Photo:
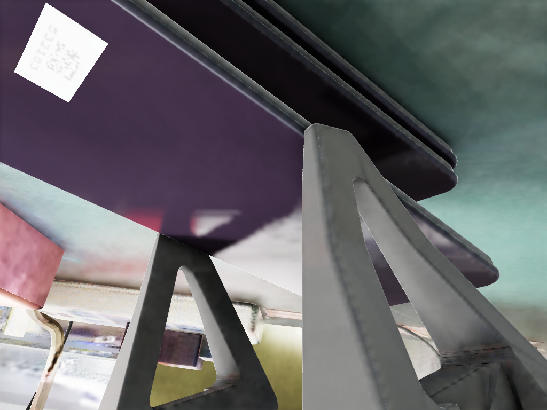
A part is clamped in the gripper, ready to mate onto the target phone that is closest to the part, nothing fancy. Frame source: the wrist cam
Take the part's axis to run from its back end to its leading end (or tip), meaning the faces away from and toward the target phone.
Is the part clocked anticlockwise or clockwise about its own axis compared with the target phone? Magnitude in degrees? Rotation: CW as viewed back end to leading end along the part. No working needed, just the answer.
Clockwise, 1°
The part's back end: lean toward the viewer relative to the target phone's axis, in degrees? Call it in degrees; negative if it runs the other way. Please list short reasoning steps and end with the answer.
If it were straight, the part would be seen about 62° from end-on
It's seen about 57° from end-on
Its back end leans 62 - 57 = 5° toward the viewer, so its leading end points away from the viewer
So: 5
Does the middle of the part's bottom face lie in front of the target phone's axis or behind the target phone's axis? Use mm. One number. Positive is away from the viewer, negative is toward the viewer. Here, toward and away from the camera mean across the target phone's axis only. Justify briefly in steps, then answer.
Leading end at (265, 196), target phone at (245, 126)
Gap along the axis ≈ 29.1 mm
Pushed straight on, it lands at (276, 125)
Its miss has a component of 6.6 px toward the viewer
Scale that way ≈ 1.69 px/mm
Offset = 6.6 / 1.69 = 3.9 mm
So: -3.9
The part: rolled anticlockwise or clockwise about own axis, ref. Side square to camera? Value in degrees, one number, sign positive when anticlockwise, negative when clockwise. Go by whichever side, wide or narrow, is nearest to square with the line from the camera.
-35
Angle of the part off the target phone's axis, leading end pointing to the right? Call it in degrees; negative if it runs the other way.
0
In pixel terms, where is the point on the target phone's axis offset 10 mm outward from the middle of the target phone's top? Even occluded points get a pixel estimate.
(240, 148)
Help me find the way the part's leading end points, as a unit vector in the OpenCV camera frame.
[0.12, -0.84, 0.53]
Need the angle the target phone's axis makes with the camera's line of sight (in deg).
54°
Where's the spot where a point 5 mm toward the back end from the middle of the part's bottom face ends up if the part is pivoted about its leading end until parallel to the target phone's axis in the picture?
(263, 210)
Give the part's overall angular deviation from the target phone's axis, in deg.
6°
